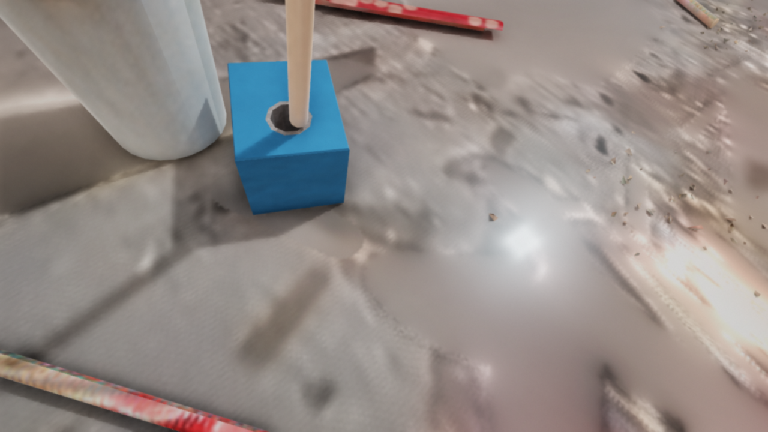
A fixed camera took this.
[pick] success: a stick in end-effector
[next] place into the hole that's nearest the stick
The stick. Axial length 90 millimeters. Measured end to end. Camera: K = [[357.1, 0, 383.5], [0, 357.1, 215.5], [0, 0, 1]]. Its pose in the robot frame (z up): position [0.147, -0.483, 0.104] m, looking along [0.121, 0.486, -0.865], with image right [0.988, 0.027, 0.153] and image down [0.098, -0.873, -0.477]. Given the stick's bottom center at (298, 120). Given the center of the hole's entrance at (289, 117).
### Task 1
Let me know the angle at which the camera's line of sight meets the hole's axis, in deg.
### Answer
44°

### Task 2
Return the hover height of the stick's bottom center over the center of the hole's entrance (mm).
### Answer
1.7 mm

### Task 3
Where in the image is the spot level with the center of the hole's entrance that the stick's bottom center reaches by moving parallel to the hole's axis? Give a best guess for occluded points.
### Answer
(299, 124)

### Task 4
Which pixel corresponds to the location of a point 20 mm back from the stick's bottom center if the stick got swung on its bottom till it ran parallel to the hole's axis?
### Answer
(293, 55)

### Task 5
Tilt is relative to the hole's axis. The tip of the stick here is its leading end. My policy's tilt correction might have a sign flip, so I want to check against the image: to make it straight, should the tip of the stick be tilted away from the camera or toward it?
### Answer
The tip should be tilted toward the camera.

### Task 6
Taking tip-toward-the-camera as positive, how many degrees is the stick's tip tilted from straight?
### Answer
-13 degrees

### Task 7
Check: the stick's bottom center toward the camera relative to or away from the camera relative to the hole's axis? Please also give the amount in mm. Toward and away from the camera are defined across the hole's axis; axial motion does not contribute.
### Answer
Toward, 2.8 mm

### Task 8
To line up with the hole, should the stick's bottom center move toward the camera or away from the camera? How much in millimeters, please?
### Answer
Away, 2.8 mm

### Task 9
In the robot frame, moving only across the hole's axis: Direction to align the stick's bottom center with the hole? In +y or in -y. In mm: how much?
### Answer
+y, 2.2 mm

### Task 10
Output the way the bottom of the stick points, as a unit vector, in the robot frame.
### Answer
[-0.09, 0.22, -0.97]

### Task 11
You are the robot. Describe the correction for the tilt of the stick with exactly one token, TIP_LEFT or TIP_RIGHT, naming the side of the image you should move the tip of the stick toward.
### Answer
TIP_RIGHT

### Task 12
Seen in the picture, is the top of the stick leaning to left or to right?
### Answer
right

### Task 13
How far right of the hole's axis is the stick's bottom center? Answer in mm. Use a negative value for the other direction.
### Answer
+2.5

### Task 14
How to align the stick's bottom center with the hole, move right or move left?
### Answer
Left

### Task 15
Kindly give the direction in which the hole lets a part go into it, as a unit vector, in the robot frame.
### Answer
[0.00, 0.00, -1.00]

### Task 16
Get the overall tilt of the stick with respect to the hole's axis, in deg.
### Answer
13°
